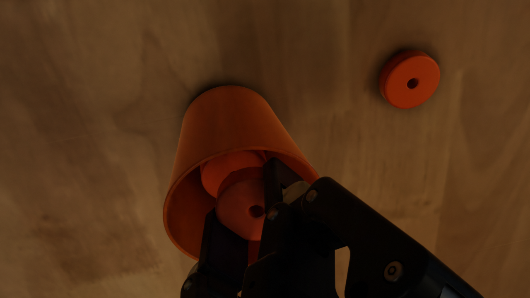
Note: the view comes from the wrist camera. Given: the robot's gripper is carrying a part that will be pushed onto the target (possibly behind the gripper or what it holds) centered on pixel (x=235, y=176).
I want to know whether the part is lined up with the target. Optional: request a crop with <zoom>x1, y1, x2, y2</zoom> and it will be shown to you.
<zoom>130, 70, 320, 260</zoom>
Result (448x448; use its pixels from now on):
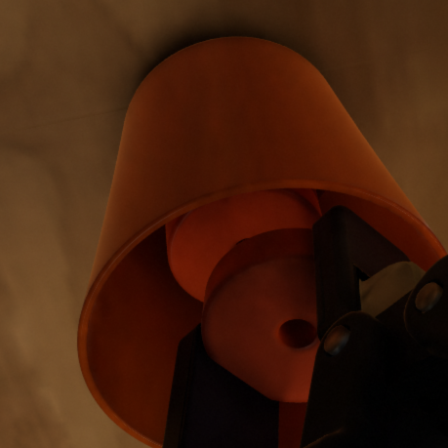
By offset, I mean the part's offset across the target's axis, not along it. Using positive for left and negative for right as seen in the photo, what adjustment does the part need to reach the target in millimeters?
+8 mm
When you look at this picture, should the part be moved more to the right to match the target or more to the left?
left
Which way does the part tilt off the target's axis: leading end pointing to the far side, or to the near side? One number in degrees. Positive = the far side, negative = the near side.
+5
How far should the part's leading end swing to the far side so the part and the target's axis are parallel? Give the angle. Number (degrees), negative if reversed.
-5
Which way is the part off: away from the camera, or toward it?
toward
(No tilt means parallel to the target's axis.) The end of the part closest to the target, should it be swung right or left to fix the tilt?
It should be swung left.
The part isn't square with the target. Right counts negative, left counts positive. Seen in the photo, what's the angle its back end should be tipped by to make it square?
-9°
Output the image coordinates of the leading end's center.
(297, 301)
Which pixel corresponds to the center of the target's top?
(248, 250)
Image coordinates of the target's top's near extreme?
(234, 186)
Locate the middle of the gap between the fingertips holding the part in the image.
(292, 295)
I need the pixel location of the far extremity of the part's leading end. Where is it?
(309, 370)
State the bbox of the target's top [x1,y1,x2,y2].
[167, 185, 326, 311]
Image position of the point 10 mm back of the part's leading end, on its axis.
(296, 334)
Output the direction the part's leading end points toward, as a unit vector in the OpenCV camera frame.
[-0.01, -0.52, 0.85]
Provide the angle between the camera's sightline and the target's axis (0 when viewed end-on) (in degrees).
39
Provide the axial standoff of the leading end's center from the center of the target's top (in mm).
30
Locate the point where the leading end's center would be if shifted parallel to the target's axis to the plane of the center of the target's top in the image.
(276, 214)
